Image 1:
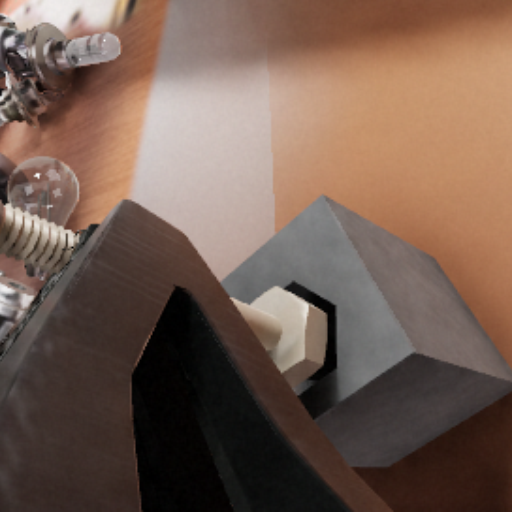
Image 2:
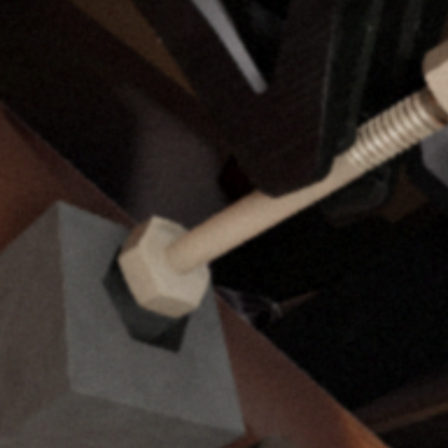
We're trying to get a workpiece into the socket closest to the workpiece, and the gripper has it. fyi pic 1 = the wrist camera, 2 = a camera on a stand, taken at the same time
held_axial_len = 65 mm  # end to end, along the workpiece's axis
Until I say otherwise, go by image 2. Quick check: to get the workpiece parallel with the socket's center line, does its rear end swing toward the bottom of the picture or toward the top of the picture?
up

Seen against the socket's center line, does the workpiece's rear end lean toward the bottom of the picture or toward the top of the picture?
down

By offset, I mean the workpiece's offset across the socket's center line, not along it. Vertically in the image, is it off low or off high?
High

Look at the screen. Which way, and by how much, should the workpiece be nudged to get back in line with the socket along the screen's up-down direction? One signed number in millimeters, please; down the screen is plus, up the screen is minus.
+2.8 mm

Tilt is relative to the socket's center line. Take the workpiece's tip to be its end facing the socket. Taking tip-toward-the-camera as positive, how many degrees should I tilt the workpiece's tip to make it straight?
4 degrees

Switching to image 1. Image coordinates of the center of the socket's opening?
(292, 338)

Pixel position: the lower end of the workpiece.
(292, 342)

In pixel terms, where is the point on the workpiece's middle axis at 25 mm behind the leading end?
(187, 301)

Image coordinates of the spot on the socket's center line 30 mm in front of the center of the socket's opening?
(174, 307)

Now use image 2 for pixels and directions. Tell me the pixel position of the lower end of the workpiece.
(152, 273)

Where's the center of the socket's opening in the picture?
(147, 298)

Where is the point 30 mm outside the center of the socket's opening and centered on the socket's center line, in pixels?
(270, 207)

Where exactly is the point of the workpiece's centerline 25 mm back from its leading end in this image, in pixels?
(257, 211)

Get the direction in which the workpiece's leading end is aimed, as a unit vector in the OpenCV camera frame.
[-0.60, 0.53, 0.59]

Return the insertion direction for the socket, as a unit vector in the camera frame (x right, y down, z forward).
[-0.60, 0.61, 0.51]

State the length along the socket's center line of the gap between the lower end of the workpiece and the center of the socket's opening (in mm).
3.7

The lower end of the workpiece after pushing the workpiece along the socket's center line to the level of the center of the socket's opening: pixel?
(139, 283)

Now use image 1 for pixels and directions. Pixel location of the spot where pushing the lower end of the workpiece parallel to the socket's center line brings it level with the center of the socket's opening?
(304, 345)
